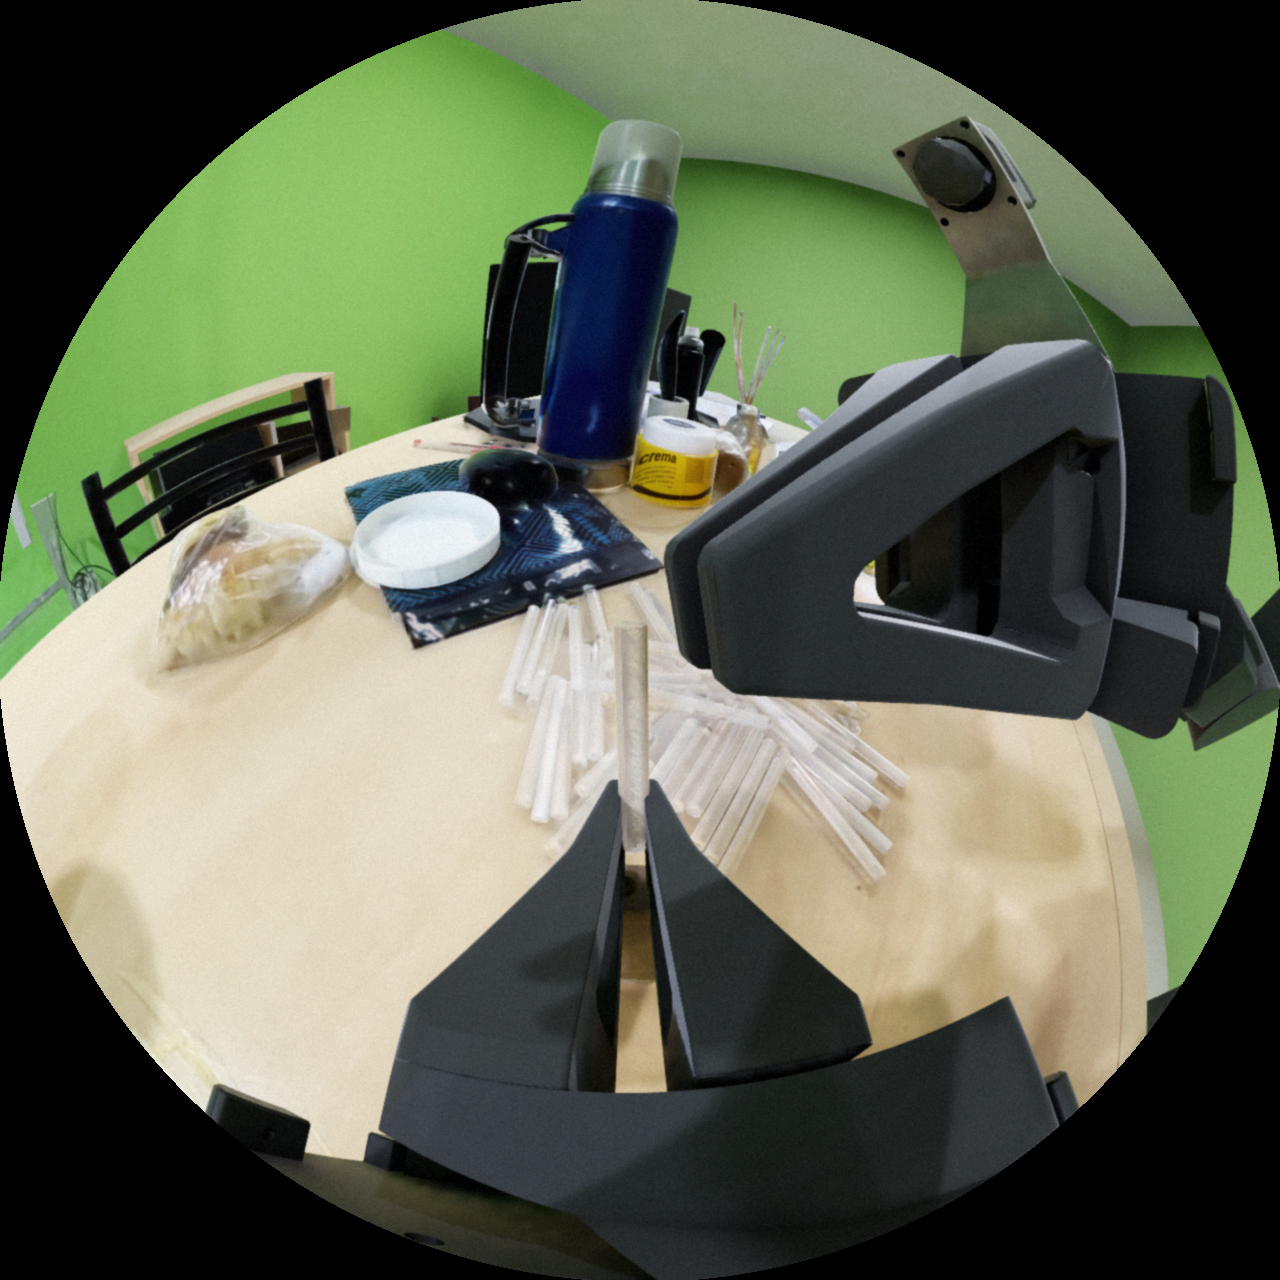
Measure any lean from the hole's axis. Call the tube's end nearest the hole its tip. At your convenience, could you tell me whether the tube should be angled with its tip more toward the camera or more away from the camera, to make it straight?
Away

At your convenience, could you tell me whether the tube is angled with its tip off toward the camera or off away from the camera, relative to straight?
Toward

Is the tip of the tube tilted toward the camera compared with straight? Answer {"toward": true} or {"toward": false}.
{"toward": true}

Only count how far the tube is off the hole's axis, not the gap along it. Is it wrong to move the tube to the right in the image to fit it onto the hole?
Yes

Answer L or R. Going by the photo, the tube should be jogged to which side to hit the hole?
L

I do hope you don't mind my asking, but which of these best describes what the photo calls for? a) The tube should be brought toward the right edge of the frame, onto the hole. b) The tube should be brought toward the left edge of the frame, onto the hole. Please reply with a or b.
b
